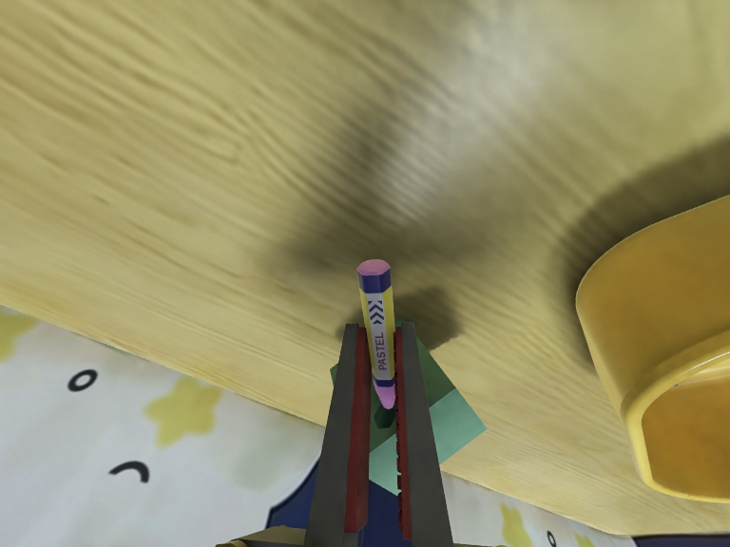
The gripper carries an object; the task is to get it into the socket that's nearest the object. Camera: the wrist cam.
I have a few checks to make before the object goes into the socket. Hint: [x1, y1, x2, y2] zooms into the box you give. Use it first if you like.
[290, 310, 430, 450]
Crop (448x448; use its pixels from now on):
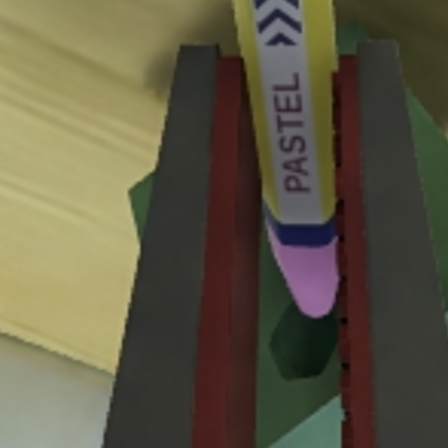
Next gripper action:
Swing the object's tail end 23 degrees down in the image and 14 degrees away from the camera, pivoting on its leading end. Move the object 4.9 mm down in the image and 0.8 mm away from the camera. Then slide it straight in.
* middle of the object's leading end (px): (315, 302)
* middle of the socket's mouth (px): (304, 338)
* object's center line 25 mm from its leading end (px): (302, 186)
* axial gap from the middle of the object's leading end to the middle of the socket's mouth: 3.3 mm
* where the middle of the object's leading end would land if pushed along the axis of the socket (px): (326, 312)
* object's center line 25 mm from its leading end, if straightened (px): (223, 219)
